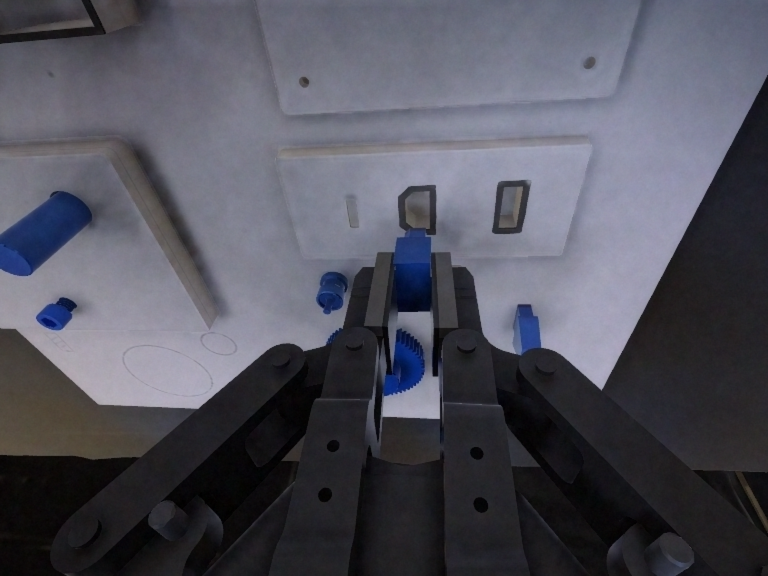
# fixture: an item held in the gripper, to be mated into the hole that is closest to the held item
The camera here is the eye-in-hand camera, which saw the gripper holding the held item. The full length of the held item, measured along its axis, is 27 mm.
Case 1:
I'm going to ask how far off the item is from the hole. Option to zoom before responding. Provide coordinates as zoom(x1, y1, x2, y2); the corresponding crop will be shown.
zoom(370, 170, 520, 320)
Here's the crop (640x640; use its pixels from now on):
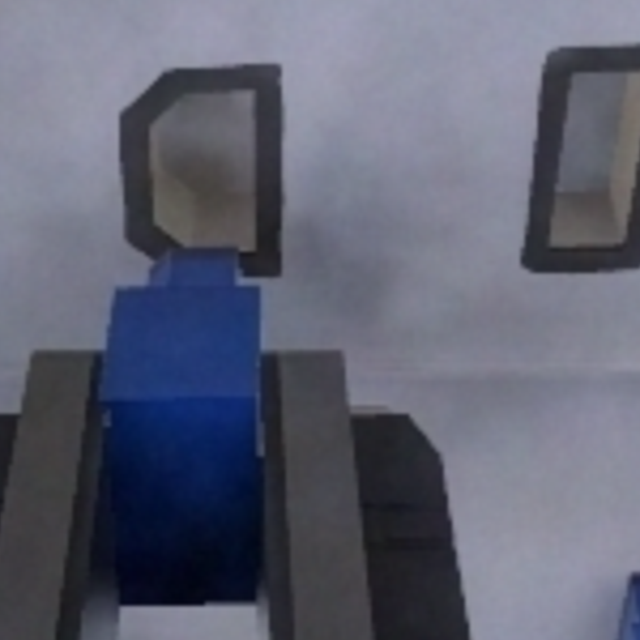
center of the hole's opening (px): (204, 177)
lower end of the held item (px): (195, 326)
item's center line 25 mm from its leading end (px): (186, 493)
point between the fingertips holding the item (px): (187, 492)
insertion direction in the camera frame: [0.09, -0.68, 0.72]
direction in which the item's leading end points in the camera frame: [0.09, -0.62, 0.78]
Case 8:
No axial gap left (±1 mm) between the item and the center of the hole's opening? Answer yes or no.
no
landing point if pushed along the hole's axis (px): (201, 225)
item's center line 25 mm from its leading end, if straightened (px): (185, 513)
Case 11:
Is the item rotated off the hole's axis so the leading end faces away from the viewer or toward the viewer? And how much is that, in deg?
away, 4.8°
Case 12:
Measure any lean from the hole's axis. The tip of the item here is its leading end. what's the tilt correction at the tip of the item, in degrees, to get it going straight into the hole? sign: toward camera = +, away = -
+4.8°
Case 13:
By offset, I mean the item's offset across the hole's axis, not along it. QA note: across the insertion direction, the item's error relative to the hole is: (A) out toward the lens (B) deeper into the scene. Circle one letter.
B
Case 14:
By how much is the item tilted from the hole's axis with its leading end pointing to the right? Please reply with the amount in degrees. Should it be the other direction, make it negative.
-0.1
